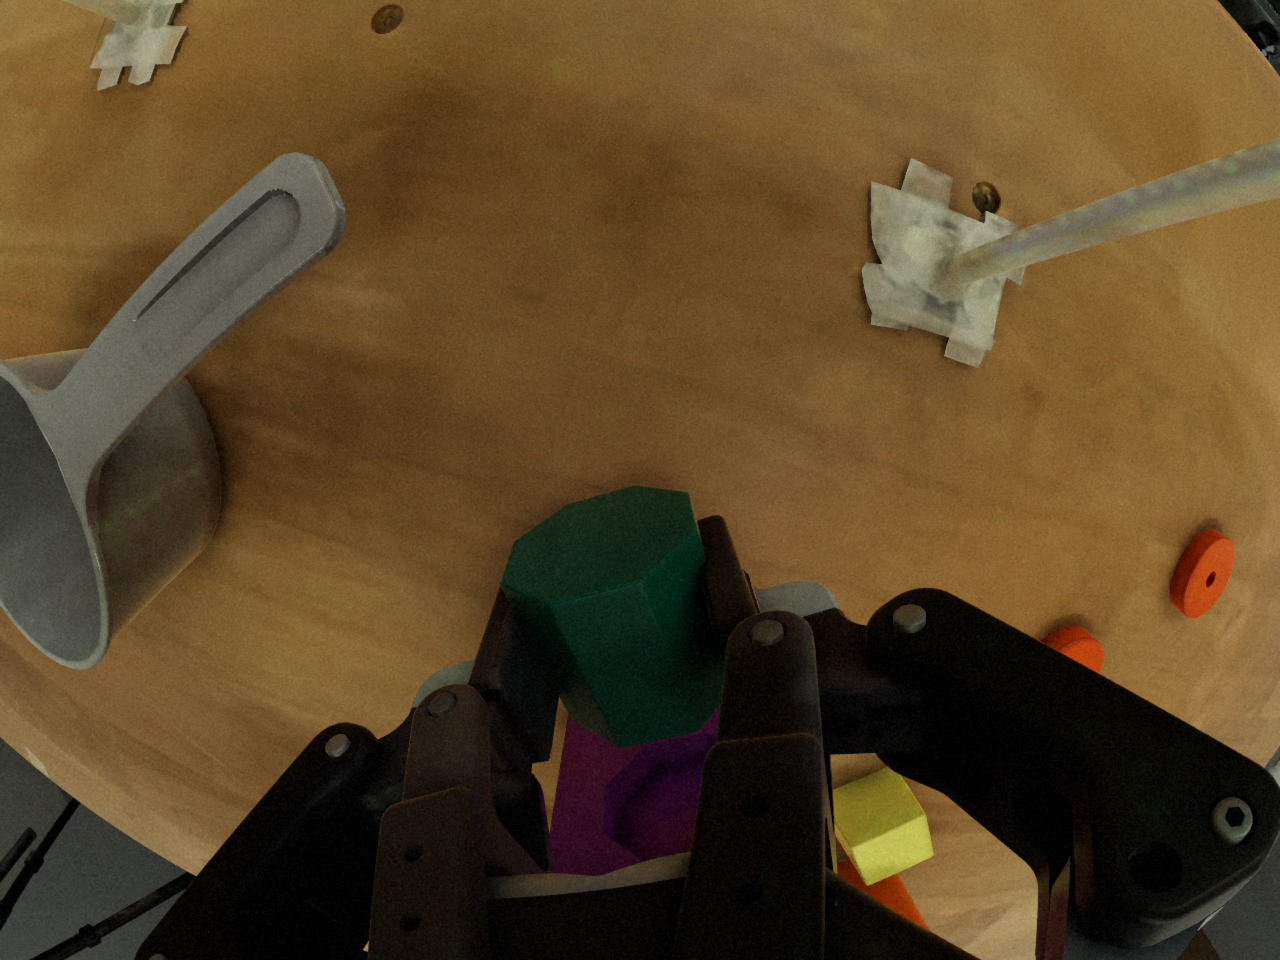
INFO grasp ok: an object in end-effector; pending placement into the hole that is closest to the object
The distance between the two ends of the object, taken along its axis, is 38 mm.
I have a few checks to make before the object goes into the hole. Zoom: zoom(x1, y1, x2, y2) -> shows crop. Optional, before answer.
zoom(500, 470, 970, 940)
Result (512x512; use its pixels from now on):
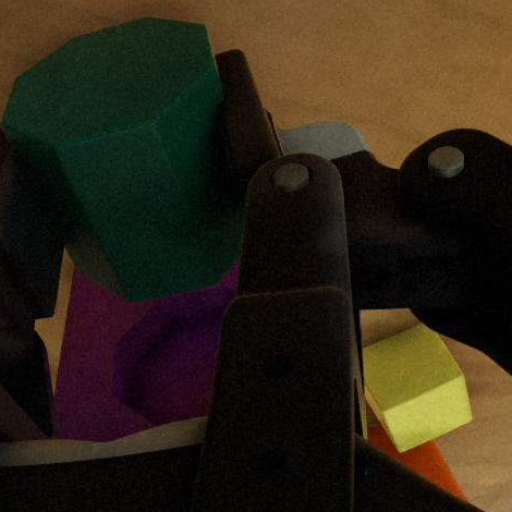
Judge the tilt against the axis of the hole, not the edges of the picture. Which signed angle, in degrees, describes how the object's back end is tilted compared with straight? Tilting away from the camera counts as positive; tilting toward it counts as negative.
-4°
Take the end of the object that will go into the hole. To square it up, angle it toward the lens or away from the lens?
Toward the lens
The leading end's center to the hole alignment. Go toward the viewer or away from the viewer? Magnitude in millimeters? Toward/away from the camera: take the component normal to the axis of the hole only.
9 mm toward
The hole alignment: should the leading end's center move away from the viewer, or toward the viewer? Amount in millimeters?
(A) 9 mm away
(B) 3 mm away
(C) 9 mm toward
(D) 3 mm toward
C
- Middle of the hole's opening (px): (196, 352)
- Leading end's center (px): (168, 226)
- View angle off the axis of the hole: 41°
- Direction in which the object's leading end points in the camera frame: [0.29, 0.88, 0.39]
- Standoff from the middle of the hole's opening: 29 mm
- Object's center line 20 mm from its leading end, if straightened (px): (136, 147)
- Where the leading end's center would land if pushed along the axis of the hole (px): (206, 318)
